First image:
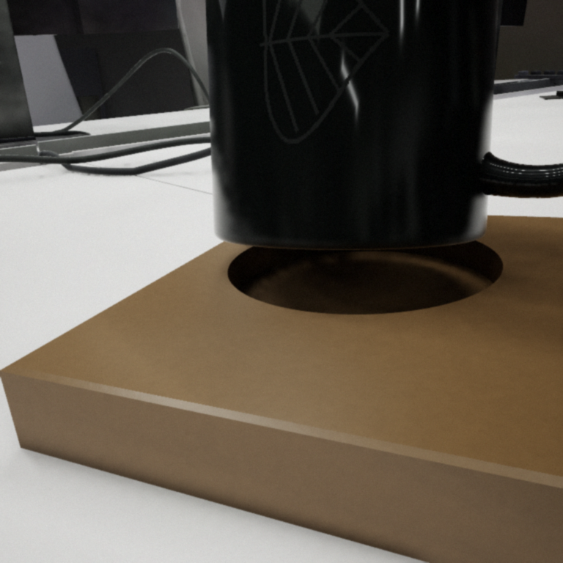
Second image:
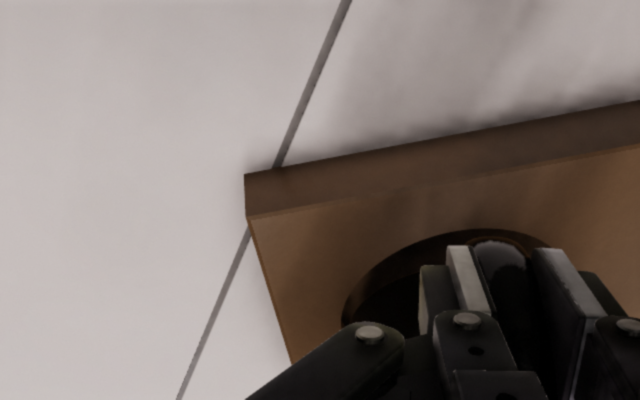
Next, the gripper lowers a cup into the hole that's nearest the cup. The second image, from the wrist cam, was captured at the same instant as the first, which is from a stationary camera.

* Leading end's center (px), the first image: (346, 234)
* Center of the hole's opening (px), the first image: (360, 259)
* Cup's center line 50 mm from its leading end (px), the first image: (347, 66)
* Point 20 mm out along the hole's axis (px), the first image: (358, 197)
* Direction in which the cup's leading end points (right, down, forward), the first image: [0.01, 0.98, 0.18]
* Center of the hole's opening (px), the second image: (454, 311)
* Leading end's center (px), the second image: (461, 336)
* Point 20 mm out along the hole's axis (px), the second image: (470, 357)
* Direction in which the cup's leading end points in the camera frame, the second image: [0.07, -0.70, 0.71]
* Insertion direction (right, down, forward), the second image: [-0.11, -0.66, 0.74]
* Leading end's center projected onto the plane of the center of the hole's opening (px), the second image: (455, 318)
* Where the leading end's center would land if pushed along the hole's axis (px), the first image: (347, 259)
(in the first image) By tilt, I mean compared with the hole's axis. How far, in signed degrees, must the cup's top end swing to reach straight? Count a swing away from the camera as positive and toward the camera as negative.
-11°
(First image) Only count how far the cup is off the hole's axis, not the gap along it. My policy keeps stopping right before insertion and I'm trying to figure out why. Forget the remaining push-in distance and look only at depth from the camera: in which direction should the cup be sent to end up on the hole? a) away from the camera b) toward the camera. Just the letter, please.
b
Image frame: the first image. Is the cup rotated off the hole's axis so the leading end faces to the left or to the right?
Left
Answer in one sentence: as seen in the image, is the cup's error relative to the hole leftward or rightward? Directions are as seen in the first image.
Its error is leftward.
